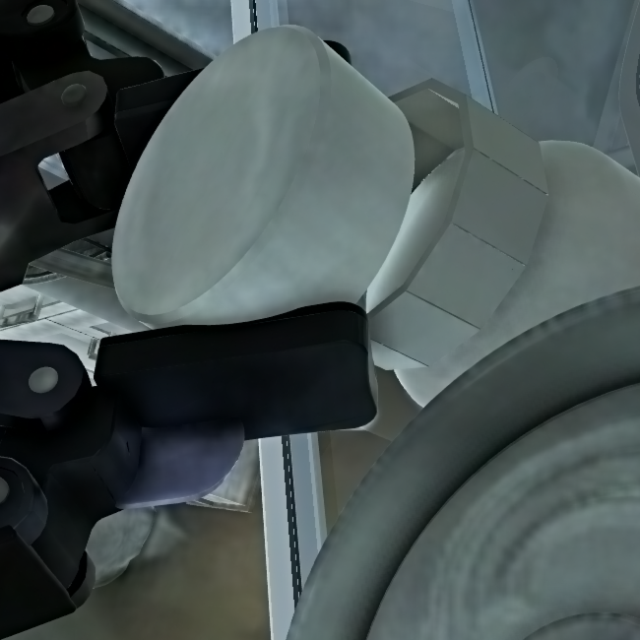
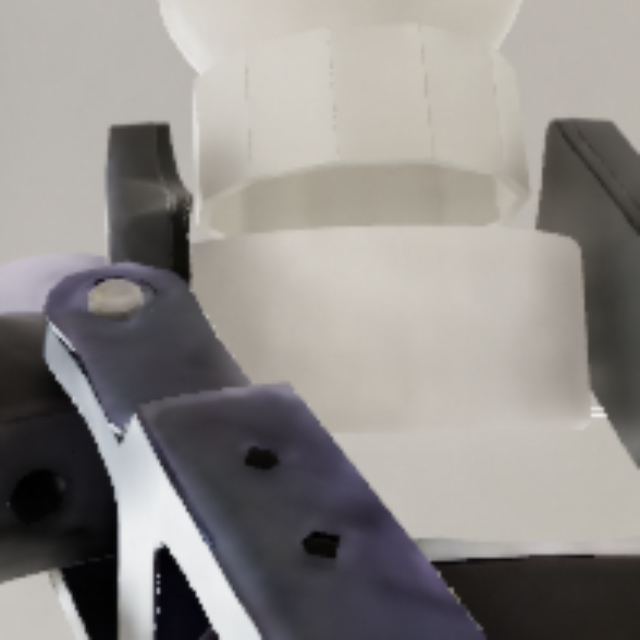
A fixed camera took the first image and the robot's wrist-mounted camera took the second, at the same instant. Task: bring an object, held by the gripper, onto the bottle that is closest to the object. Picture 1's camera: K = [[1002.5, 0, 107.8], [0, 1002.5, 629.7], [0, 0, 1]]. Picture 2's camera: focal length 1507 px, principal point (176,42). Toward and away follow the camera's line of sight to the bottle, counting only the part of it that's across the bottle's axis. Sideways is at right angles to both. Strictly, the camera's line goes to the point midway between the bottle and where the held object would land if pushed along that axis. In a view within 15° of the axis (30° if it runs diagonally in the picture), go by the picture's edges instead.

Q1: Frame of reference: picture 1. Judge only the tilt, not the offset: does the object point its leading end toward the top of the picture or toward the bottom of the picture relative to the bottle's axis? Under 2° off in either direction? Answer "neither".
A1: Down

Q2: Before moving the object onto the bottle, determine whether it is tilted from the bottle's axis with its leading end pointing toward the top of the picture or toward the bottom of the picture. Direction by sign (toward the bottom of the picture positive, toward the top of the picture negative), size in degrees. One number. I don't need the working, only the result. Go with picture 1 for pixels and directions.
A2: +6

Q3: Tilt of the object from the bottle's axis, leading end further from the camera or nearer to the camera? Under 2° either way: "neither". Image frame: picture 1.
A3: Further

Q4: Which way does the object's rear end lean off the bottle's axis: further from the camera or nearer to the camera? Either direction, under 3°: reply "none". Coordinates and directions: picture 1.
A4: Nearer

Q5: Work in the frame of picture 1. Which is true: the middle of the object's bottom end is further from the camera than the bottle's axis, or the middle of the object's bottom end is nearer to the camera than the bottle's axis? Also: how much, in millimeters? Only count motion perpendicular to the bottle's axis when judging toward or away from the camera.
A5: 4 mm further

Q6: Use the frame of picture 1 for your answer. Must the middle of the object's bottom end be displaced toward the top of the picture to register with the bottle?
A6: Yes

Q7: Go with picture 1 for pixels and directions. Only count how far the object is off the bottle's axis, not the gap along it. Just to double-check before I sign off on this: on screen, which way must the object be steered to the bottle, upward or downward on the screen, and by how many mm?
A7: Upward, 8 mm
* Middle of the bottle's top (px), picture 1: (369,212)
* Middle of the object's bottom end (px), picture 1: (292,238)
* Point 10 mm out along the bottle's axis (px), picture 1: (318,183)
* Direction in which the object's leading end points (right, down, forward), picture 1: [0.78, 0.26, 0.57]
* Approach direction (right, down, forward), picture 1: [0.86, 0.22, 0.46]
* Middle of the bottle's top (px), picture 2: (360,213)
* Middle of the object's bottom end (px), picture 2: (367,252)
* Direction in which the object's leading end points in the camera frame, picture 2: [-0.02, -0.97, 0.25]
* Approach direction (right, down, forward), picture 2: [-0.03, -0.92, 0.39]
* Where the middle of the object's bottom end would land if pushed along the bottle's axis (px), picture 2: (362,189)
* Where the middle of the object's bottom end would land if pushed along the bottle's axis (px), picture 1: (327,256)

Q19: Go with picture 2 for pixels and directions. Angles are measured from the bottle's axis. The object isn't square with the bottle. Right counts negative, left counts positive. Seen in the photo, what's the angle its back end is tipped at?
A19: 2°
